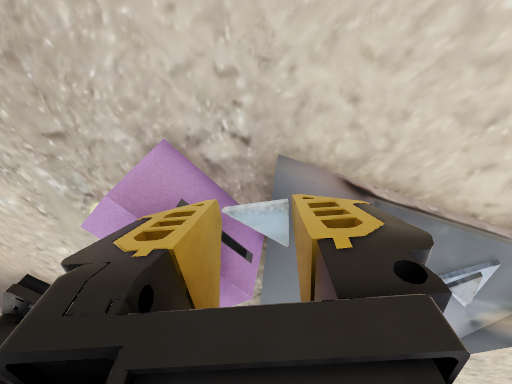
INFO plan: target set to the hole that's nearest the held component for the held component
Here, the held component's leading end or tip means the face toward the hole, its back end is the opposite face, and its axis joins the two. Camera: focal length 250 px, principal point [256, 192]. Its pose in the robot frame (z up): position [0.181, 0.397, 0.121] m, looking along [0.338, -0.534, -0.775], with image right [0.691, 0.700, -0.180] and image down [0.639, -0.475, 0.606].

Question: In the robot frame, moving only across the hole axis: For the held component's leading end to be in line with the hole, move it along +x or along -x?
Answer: -x

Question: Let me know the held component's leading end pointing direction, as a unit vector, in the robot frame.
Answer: [0.14, -0.98, 0.12]

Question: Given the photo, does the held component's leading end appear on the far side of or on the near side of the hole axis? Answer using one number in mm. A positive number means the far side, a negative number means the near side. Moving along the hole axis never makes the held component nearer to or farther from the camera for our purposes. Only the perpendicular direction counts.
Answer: 0.8

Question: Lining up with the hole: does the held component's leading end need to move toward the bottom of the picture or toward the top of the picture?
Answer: Up

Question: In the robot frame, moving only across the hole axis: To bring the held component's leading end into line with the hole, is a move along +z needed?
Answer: No

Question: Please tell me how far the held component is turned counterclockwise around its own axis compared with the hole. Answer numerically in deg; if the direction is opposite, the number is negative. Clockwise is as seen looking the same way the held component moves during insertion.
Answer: 7

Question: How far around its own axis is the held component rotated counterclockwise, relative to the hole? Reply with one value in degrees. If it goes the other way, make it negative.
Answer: 7

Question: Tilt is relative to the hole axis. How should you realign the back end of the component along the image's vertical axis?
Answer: Tilt it down

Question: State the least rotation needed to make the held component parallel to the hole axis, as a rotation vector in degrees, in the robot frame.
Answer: [7, 0, -8]

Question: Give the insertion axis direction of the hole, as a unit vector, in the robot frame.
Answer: [0.00, -1.00, 0.00]
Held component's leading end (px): [257, 228]
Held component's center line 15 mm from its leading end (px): [275, 211]
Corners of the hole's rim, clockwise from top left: [188, 204], [247, 250], [245, 258], [184, 212]
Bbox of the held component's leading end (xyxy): [221, 207, 288, 248]
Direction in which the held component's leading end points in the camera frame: [-0.61, 0.63, 0.48]
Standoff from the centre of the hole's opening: 24.7 mm
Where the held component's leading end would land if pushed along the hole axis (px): [226, 245]
